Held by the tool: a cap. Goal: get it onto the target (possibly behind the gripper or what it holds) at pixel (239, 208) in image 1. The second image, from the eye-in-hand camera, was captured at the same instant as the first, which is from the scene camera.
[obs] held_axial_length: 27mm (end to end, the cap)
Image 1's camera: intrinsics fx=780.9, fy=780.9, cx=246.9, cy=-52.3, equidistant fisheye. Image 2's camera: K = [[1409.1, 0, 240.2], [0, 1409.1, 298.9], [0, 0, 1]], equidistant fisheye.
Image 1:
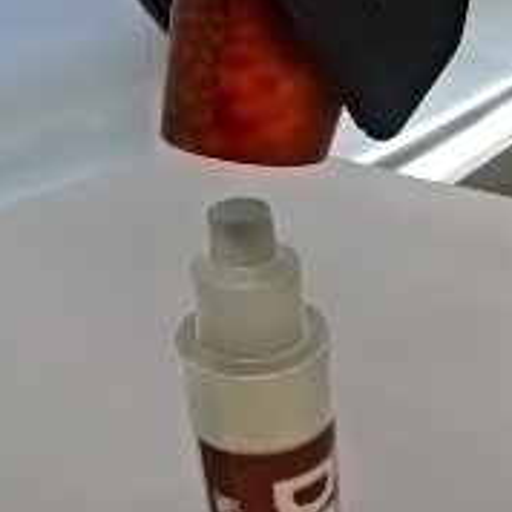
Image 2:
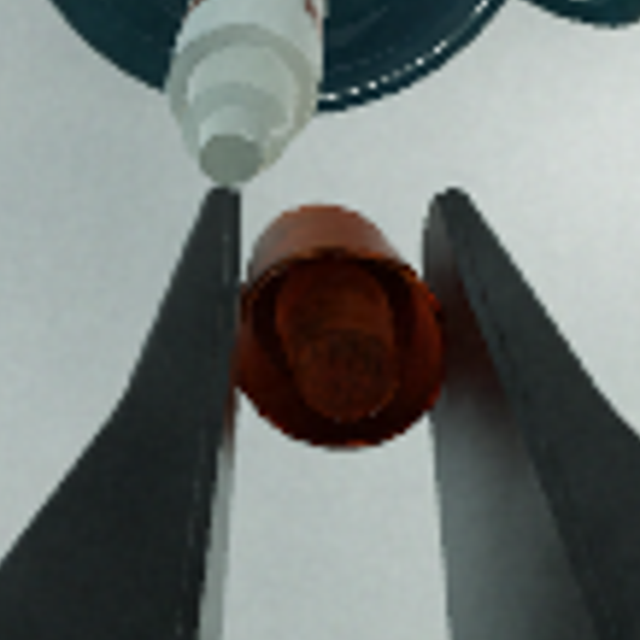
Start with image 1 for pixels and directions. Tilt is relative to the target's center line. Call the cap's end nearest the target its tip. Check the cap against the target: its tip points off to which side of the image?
Left

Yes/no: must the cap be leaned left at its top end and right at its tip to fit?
yes

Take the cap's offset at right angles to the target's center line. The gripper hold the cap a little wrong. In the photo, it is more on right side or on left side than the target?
Right side

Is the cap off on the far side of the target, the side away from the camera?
No

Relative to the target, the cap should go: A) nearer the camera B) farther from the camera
B

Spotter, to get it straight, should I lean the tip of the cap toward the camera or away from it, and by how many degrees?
Away from the camera, 10°

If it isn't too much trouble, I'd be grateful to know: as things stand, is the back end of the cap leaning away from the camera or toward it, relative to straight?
Away
